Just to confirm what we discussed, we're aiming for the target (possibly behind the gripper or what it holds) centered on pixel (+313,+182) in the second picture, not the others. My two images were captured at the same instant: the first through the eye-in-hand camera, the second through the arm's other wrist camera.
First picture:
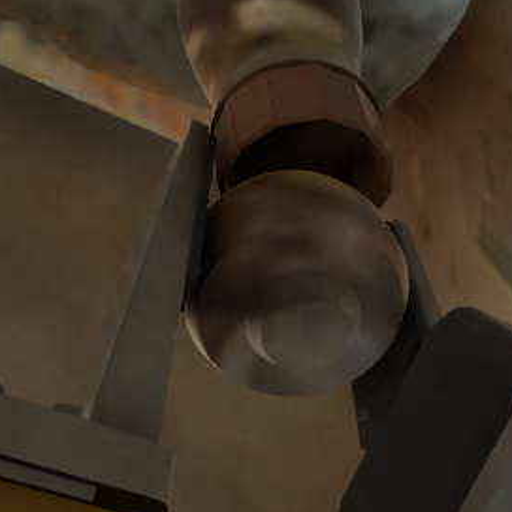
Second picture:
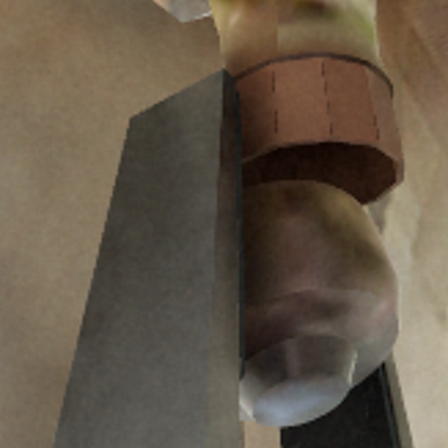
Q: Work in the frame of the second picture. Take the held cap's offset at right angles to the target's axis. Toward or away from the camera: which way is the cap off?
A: Away from the camera
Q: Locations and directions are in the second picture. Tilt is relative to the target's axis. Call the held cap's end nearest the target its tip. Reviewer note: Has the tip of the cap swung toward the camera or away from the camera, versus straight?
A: The tip has swung 16° away from the camera.
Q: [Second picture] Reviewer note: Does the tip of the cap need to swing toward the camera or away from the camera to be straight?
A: The tip needs to swing 16° toward the camera.
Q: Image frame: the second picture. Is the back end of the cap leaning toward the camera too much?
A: Yes
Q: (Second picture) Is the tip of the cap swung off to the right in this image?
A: No.
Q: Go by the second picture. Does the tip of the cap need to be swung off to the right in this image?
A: Yes.
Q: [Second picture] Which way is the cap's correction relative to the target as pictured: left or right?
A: Right
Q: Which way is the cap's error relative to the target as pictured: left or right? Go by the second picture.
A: Left
